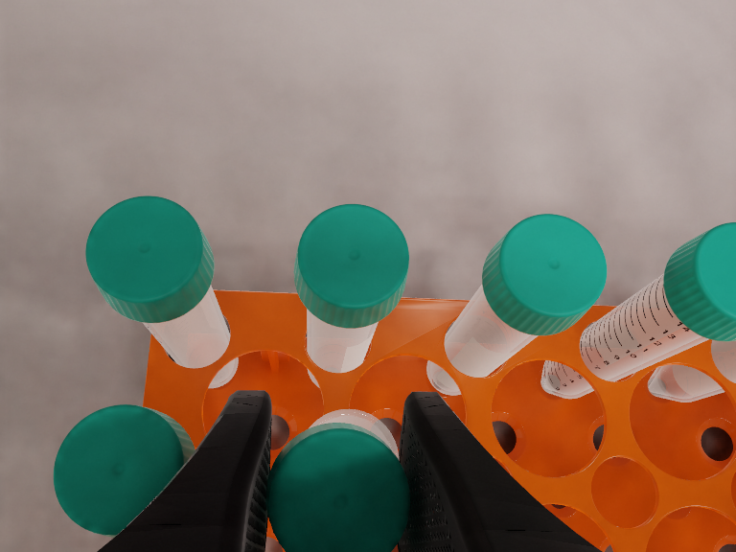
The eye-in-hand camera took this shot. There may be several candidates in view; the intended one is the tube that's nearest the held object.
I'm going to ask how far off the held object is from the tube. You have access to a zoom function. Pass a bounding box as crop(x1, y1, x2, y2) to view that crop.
crop(210, 332, 430, 552)
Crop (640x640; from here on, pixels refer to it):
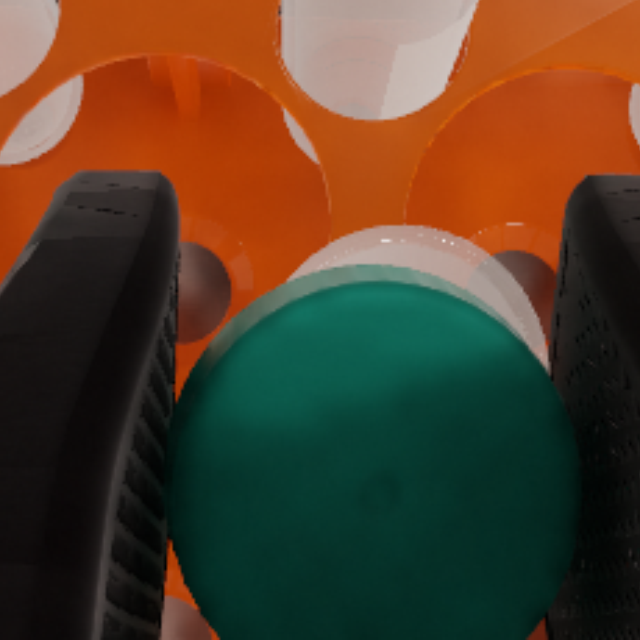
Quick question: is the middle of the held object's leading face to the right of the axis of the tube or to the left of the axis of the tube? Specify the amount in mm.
left, 2.0 mm
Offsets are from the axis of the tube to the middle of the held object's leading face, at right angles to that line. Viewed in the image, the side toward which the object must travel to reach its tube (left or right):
Right
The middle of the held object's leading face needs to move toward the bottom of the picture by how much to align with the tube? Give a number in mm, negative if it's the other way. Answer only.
-5.3
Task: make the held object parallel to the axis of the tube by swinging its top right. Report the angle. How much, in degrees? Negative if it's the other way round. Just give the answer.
-1
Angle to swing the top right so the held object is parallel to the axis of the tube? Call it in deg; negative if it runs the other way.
-1
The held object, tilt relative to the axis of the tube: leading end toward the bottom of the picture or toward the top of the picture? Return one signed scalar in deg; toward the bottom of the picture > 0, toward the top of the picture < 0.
-7
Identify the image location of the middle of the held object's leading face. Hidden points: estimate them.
(366, 470)
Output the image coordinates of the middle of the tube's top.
(402, 373)
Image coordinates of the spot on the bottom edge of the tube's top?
(400, 531)
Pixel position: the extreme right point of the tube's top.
(550, 374)
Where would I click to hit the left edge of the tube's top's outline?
(251, 372)
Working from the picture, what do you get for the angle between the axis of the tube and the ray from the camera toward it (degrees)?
6°
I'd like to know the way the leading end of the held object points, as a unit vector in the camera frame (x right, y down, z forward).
[-0.09, 0.20, 0.98]
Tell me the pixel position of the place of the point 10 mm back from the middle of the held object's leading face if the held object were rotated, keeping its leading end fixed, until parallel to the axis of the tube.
(375, 462)
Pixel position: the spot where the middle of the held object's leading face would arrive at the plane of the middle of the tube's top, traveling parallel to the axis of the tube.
(363, 473)
